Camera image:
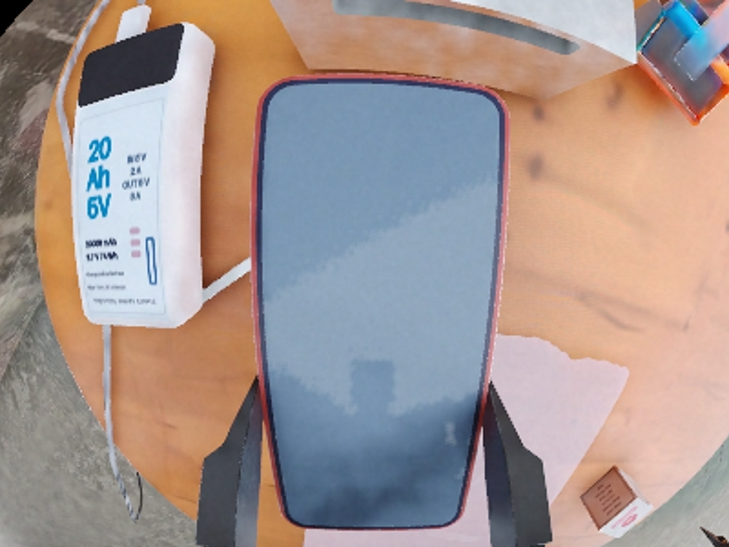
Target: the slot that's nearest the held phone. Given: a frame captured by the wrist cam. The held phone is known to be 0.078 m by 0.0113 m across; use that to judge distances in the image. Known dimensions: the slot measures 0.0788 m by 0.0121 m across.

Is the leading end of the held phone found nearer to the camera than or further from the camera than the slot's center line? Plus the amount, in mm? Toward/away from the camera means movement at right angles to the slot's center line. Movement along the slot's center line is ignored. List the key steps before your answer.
Leading end at (385, 78), slot at (462, 18)
Gap along the axis ≈ 23.8 mm
Pushed straight in, it lands at (392, 17)
Its miss has a component of 6.0 px further from the camera
Scale that way ≈ 1.38 px/mm
Offset = 6.0 / 1.38 = 4.3 mm
Answer: further, 4.3 mm
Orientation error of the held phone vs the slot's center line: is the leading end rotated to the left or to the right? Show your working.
Leading end at (385, 78)
50 mm back along its center line: (378, 230)
If it were straight, that would be at (372, 229)
The difference has a component of 7.7 px to the right
At about 3.23 px/mm, that's 7.7 / 3.23 = 2.4 mm
Its back end leans asin(2.4 / 50) = 3° that way, so its leading end points to the left
Answer: left
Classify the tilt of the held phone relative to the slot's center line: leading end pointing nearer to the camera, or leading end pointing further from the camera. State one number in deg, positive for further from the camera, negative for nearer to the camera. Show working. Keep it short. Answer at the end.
If it were straight, the held phone would be seen about 71° from end-on
It's seen about 64° from end-on
Its back end leans 71 - 64 = 7° nearer to the camera, so its leading end points further from the camera
Answer: 7
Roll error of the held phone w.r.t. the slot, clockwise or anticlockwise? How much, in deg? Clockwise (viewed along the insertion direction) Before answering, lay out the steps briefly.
Across its leading end, its midline runs from (279, 81) to (490, 91)
Matched to the slot, that would run from (279, 81) to (490, 91)
So it's rolled about 0°
Answer: 0 degrees
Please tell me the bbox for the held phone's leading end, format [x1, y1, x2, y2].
[276, 75, 495, 96]
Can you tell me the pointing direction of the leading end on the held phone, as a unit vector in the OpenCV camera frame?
[0.04, -0.95, -0.32]
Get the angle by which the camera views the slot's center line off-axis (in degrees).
60 degrees
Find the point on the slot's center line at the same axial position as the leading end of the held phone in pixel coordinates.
(457, 81)
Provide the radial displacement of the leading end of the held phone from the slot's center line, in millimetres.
21.9 mm
